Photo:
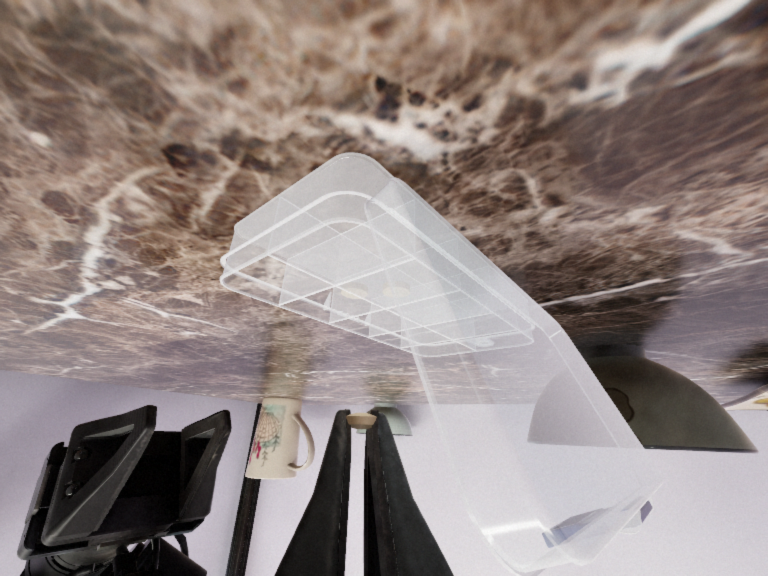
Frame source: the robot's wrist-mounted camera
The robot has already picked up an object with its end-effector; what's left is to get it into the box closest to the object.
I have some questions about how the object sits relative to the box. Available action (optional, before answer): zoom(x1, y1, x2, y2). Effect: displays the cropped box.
zoom(260, 280, 460, 480)
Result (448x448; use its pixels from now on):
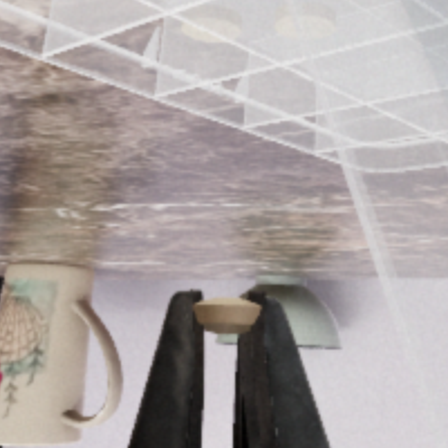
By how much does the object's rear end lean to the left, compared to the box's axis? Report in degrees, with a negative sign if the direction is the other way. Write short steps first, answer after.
Leading end at (227, 296)
10 mm back along its center line: (224, 363)
If it were straight, that would be at (223, 363)
The difference has a component of 1.2 px to the right
At about 6.22 px/mm, that's 1.2 / 6.22 = 0.2 mm
Its rear end leans asin(0.2 / 10) = 1° that way, so its leading end points to the left
Answer: -1
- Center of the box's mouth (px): (259, 100)
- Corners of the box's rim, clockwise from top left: (158, 97), (280, 66), (362, 103), (243, 127)
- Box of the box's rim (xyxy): [158, 66, 362, 127]
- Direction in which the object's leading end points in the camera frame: [0.02, -0.92, 0.40]
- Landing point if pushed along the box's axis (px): (240, 95)
